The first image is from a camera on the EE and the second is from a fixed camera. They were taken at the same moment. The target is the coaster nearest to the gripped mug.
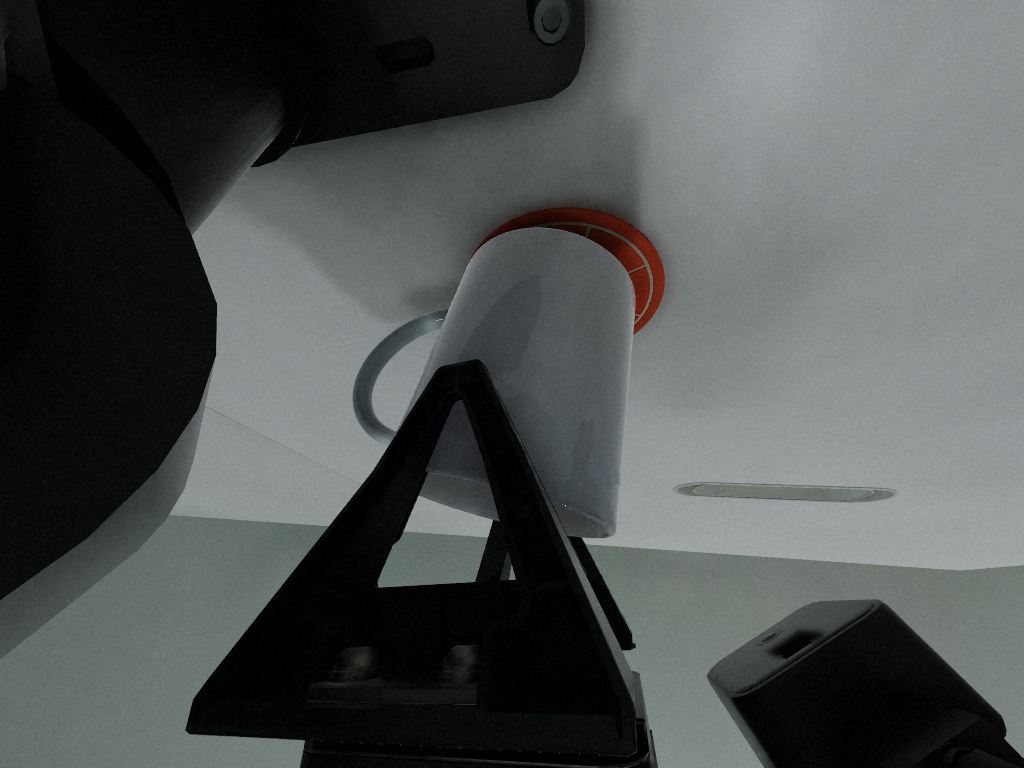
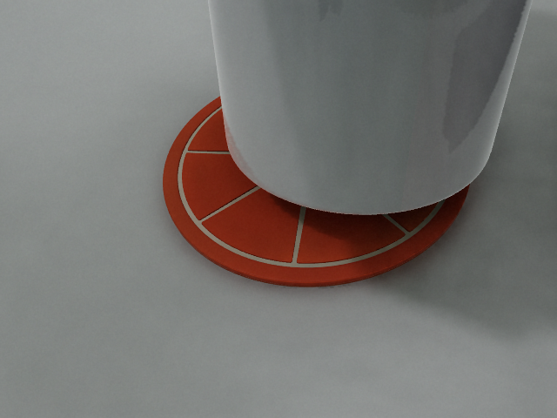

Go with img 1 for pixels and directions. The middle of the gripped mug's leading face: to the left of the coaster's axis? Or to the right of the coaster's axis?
left

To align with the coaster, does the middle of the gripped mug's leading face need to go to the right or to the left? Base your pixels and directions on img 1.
right

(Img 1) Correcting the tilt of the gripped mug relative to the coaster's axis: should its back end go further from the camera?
no

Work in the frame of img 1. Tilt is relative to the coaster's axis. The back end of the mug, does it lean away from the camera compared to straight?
Yes

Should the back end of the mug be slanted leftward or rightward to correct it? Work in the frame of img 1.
It should be slanted rightward.

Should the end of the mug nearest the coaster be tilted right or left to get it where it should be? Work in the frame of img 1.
left

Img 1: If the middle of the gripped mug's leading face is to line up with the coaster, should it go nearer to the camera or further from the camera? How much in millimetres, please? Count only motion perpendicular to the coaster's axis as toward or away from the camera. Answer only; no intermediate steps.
13 mm further

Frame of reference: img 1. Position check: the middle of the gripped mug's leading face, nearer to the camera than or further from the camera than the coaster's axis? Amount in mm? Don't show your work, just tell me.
13 mm nearer
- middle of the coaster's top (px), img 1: [560, 301]
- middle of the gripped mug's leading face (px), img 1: [547, 297]
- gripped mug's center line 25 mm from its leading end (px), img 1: [536, 340]
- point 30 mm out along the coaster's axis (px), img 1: [559, 348]
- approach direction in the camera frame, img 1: [0.09, -0.86, 0.51]
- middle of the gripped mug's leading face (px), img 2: [355, 135]
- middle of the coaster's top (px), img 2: [312, 154]
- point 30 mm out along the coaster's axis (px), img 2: [305, 77]
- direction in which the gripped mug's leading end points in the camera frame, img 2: [0.04, 0.76, 0.64]
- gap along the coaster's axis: 10 mm
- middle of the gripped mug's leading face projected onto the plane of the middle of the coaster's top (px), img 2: [355, 159]
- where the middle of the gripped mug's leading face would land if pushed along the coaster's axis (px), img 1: [548, 282]

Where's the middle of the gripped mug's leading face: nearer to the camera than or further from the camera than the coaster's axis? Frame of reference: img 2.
nearer

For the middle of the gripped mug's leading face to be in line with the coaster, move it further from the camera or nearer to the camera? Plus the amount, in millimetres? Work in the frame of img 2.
3 mm further

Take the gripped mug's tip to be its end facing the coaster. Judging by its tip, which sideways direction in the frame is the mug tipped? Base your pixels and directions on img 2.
Left

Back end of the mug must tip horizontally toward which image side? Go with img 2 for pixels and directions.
Left
